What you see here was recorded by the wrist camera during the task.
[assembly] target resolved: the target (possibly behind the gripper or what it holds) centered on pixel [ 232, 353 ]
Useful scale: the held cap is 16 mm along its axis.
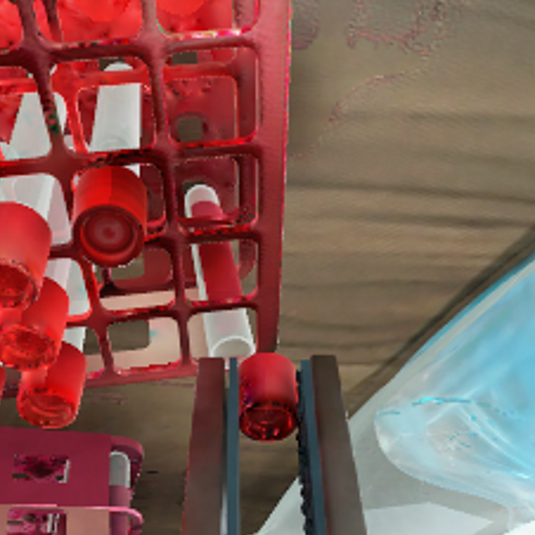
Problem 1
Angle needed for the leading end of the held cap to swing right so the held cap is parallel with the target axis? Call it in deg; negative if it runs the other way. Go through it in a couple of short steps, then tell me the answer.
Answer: Leading end at (266, 373)
10 mm back along its center line: (267, 403)
If it were straight, that would be at (273, 403)
The difference has a component of 6.4 px left
At about 4.3 px/mm, that's 6.4 / 4.3 = 1.5 mm
Its tail end leans asin(1.5 / 10) = 9° that way, so its leading end points right
So: -9

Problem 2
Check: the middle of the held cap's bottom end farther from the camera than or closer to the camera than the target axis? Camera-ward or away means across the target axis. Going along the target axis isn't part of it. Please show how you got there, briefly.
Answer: Leading end at (266, 373), target at (232, 353)
Gap along the axis ≈ 5.5 mm
Pushed straight on, it lands at (262, 357)
Its miss has a component of 10.5 px farther from the camera
Scale that way ≈ 2.88 px/mm
Offset = 10.5 / 2.88 = 3.6 mm
So: Farther

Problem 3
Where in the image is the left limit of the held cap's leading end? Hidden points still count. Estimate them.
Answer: (236, 376)

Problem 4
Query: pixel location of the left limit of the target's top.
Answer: (209, 358)
